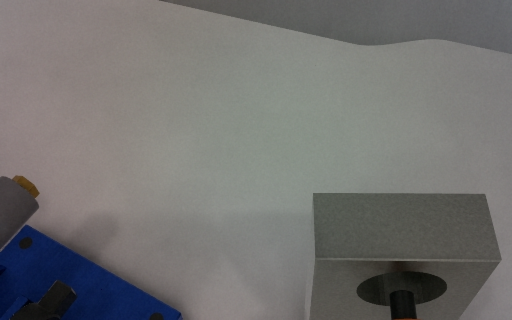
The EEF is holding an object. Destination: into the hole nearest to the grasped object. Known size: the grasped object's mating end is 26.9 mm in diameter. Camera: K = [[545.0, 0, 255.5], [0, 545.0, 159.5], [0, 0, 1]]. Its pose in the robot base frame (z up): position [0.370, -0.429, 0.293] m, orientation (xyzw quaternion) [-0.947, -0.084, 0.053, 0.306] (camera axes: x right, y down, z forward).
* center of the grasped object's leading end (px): (401, 293)
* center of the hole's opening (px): (401, 290)
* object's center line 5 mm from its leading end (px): (402, 307)
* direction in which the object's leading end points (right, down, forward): [0.05, -0.83, 0.55]
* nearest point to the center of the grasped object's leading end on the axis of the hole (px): (401, 293)
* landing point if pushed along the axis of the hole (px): (401, 289)
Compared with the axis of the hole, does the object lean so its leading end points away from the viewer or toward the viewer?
toward
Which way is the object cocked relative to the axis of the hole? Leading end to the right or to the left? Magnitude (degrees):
right, 1 deg
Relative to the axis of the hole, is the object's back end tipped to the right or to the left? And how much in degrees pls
left, 1 deg
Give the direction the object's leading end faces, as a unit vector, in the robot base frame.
[-0.14, 0.99, 0.05]
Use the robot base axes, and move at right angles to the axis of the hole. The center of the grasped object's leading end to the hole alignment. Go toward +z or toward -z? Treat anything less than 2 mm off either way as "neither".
neither
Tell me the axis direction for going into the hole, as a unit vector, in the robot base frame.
[-0.16, 0.99, 0.00]
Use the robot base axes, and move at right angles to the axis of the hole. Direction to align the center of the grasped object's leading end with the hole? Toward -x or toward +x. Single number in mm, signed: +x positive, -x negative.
0
